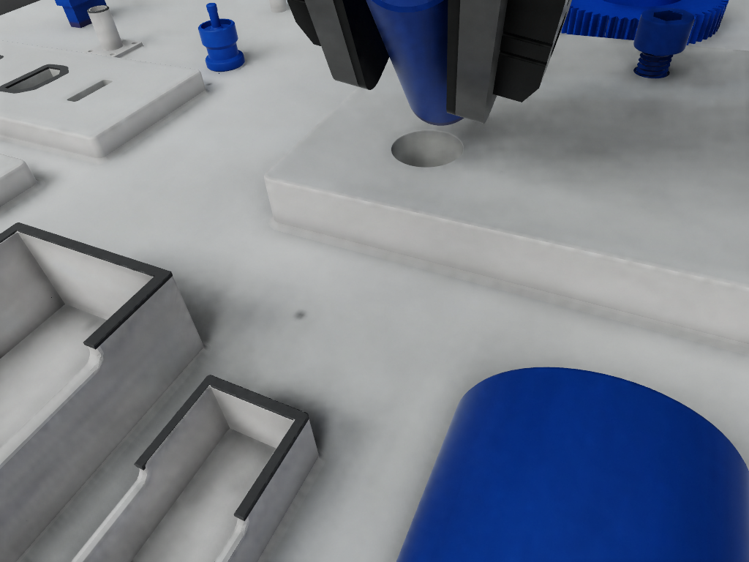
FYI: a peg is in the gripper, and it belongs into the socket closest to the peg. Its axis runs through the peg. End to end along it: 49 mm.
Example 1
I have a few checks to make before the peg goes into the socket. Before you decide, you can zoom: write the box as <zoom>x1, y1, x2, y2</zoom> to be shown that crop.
<zoom>340, 0, 570, 230</zoom>
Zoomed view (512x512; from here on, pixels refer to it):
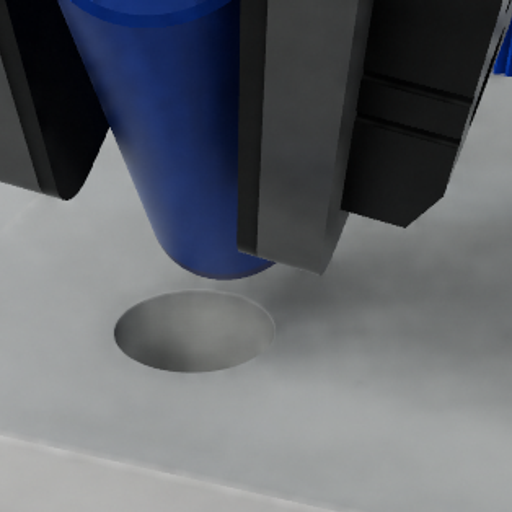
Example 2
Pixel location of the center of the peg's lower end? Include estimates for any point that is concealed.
[230, 201]
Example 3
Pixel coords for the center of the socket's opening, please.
[194, 328]
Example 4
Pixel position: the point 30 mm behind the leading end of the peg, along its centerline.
[196, 49]
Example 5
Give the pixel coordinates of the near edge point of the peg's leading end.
[237, 280]
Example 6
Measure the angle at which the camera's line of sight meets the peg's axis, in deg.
22°
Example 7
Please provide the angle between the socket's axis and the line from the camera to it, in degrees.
60°
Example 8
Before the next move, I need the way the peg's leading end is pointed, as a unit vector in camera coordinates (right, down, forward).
[0.21, 0.03, 0.98]
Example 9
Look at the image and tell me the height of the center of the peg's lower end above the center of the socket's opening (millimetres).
13.0 mm
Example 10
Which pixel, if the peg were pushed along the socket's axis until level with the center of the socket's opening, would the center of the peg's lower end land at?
[227, 318]
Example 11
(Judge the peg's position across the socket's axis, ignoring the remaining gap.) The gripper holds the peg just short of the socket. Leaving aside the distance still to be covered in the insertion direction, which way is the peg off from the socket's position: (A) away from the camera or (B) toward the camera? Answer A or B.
A
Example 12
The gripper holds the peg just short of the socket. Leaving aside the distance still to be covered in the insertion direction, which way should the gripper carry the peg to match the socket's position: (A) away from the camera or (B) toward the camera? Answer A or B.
B
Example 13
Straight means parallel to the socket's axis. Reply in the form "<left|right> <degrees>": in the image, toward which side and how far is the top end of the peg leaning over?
left 6
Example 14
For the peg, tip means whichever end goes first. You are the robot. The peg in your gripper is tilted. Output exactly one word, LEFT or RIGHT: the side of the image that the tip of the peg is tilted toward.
RIGHT
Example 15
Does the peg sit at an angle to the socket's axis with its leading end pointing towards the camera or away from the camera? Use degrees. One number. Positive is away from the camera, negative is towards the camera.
+44
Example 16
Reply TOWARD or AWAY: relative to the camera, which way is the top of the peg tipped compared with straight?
TOWARD
